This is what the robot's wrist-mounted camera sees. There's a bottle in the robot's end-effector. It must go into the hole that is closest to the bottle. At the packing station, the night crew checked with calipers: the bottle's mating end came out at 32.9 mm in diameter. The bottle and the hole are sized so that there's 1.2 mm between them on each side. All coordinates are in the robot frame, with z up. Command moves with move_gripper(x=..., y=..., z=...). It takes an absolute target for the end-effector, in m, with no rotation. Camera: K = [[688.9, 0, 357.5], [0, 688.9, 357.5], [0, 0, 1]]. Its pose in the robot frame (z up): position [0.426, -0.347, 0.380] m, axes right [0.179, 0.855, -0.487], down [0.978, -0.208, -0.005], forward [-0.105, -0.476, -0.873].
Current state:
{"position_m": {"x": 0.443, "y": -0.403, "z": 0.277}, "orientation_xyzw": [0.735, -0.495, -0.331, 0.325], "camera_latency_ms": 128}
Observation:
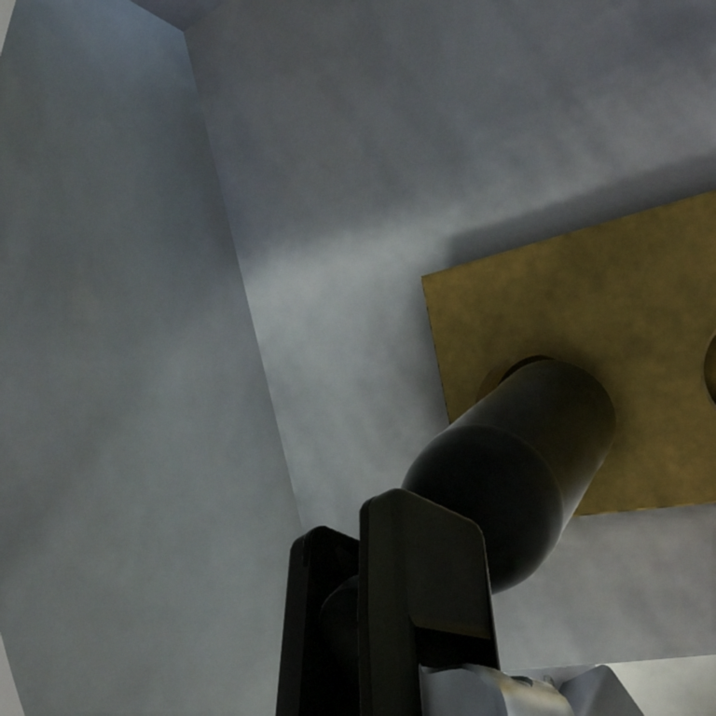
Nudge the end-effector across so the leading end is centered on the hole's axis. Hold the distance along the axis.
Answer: move_gripper(x=0.442, y=-0.412, z=0.277)
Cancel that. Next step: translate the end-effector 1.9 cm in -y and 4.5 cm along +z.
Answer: move_gripper(x=0.443, y=-0.422, z=0.322)
